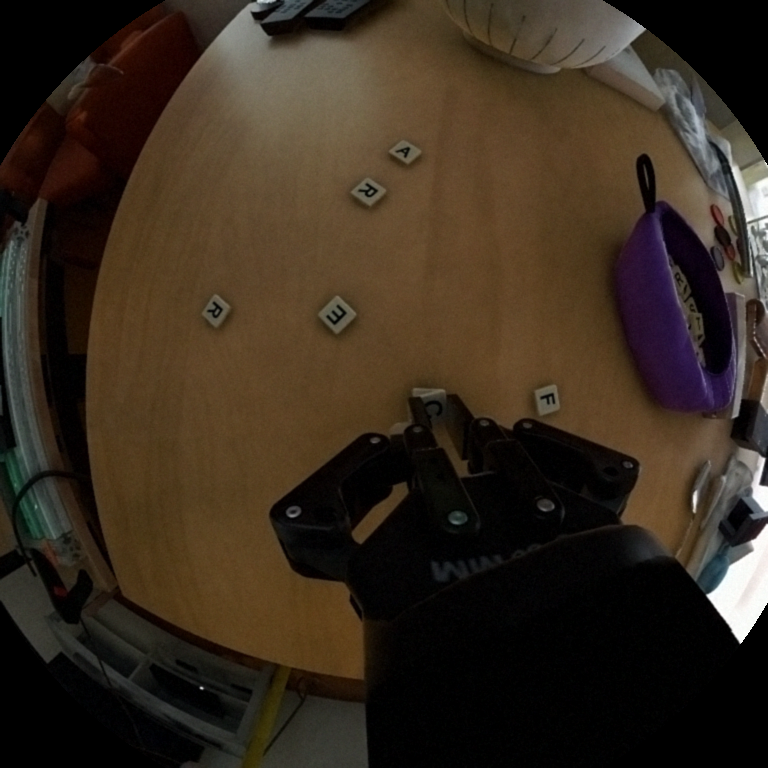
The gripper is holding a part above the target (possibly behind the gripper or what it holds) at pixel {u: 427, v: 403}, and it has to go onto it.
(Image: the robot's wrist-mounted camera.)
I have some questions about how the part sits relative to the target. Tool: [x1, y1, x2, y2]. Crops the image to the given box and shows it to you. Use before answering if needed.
[370, 360, 470, 460]
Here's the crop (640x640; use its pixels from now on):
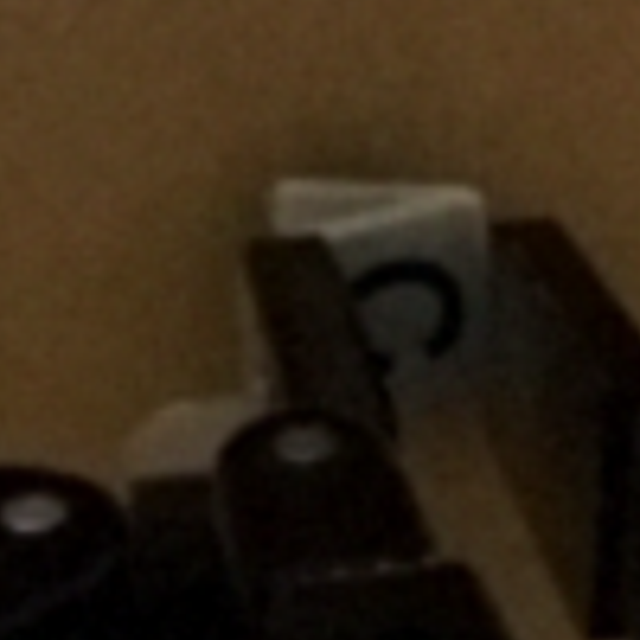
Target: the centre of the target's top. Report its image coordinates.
(364, 281)
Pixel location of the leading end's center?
(391, 304)
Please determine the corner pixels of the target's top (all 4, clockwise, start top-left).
(274, 181), (464, 189), (453, 378), (264, 372)
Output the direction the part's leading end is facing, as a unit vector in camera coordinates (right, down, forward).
[-0.04, -0.25, 0.97]
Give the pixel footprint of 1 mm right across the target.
10.1
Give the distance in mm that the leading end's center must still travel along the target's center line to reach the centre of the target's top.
Can't tell exactly from nearly end-on: about 5 to 26 mm. A side view would help.
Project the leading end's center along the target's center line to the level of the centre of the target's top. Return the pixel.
(367, 279)
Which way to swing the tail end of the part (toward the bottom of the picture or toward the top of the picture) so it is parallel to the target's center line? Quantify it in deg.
Hard to tell from this view: probably between 25.0° up and 11.0° down. A closer look or another angle would help.
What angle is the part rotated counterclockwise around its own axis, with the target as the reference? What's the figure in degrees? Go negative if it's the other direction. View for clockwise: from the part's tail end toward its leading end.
16.7
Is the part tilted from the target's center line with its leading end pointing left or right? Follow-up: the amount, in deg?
Hard to tell from this view: probably between 16.0° left and 20.0° right. I'd look again from closer, or from another side.
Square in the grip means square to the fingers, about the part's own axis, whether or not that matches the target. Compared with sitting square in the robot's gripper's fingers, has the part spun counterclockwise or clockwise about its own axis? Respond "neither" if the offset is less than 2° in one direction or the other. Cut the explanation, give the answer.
counterclockwise
